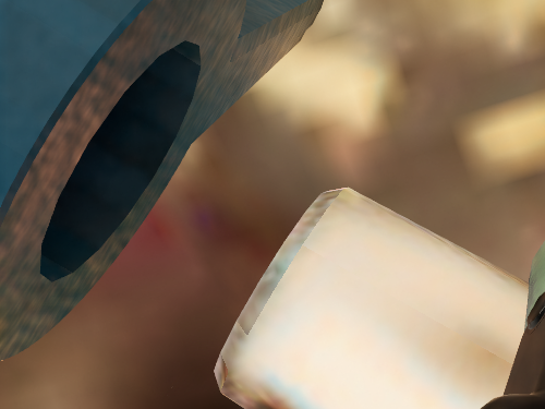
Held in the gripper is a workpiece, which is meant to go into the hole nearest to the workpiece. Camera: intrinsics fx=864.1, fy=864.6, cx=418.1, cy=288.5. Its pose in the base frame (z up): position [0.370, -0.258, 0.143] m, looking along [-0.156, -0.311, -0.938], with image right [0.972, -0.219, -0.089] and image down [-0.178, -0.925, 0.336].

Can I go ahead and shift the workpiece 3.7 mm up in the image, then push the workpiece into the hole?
Not yet. Tilt the workpiece's back end 3 degrees away from the camera, pivoting on its leading end. Then make that move, and guide it straight in.

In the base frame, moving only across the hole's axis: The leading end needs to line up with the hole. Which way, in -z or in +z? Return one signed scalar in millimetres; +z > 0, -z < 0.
-1.9

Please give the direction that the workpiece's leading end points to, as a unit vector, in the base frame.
[-0.73, 0.68, -0.05]

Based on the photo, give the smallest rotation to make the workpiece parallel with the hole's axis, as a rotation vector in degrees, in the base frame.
[2, 2, -1]

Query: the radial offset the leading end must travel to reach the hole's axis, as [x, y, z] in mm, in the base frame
[2.2, 2.3, -1.9]
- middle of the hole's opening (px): (125, 163)
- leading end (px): (271, 282)
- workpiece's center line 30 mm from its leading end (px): (453, 390)
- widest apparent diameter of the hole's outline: 278 px
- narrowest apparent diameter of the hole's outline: 72 px
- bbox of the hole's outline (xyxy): [40, 40, 201, 279]
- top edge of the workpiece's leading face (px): (331, 183)
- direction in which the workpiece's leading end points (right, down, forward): [-0.86, -0.51, -0.05]
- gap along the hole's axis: 25.6 mm
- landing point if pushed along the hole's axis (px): (110, 185)
